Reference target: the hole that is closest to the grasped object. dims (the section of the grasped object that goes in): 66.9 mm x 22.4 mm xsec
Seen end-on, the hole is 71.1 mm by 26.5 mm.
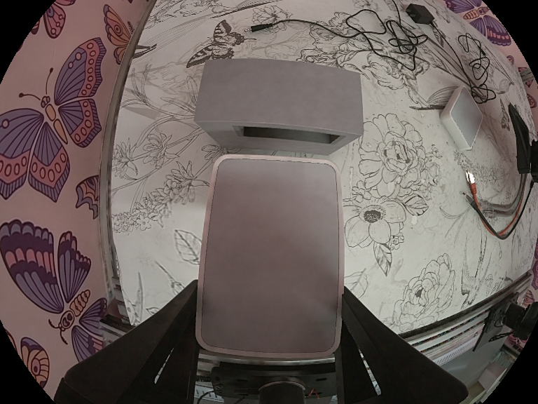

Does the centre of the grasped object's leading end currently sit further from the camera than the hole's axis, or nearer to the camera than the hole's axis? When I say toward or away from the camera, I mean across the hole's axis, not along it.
Nearer

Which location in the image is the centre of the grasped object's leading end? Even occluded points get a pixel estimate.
(277, 165)

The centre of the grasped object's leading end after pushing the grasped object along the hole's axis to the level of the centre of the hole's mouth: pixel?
(280, 119)

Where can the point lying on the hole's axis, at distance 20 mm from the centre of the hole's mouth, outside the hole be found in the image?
(287, 161)

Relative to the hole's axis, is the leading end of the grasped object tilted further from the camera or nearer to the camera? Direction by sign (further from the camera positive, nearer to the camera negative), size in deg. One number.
22

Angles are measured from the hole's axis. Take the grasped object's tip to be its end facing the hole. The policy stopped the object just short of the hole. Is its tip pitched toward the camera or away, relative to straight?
Its tip is pitched away from the camera.

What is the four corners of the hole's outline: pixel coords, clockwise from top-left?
(238, 126), (340, 135), (329, 144), (242, 136)

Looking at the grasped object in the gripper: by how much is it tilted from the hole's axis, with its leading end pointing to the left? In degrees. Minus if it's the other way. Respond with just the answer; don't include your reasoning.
2

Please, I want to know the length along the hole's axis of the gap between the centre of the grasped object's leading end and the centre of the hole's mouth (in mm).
27.6 mm

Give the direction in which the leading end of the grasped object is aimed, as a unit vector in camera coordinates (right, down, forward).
[0.06, -0.94, 0.32]

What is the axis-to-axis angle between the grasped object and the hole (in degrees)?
22°
